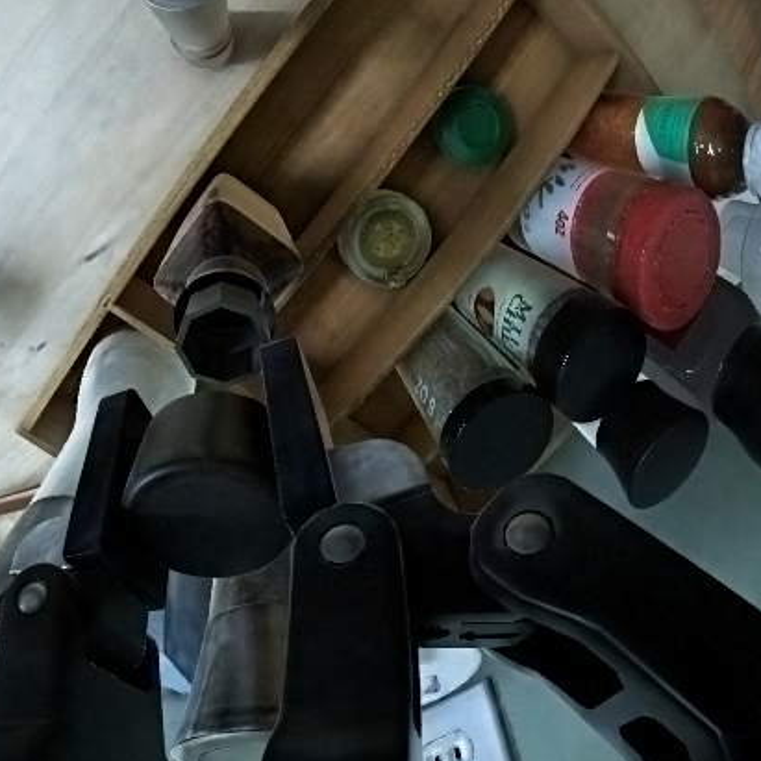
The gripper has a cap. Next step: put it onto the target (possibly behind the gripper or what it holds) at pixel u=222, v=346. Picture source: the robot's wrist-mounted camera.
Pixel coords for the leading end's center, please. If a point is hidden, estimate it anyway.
[217, 453]

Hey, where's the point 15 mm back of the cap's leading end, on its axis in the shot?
[211, 513]

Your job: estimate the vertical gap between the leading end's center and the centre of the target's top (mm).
32.2 mm

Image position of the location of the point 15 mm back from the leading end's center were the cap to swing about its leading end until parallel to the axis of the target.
[212, 512]

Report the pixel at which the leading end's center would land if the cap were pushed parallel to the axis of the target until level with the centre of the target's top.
[222, 369]

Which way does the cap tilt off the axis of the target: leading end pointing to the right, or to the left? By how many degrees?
Right, 1°

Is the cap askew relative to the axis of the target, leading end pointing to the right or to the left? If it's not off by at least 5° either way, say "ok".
ok

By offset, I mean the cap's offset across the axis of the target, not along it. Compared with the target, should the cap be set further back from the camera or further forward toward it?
Further forward

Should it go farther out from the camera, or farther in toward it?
Farther in toward the camera, 5.9 mm.

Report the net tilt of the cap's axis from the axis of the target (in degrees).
1°
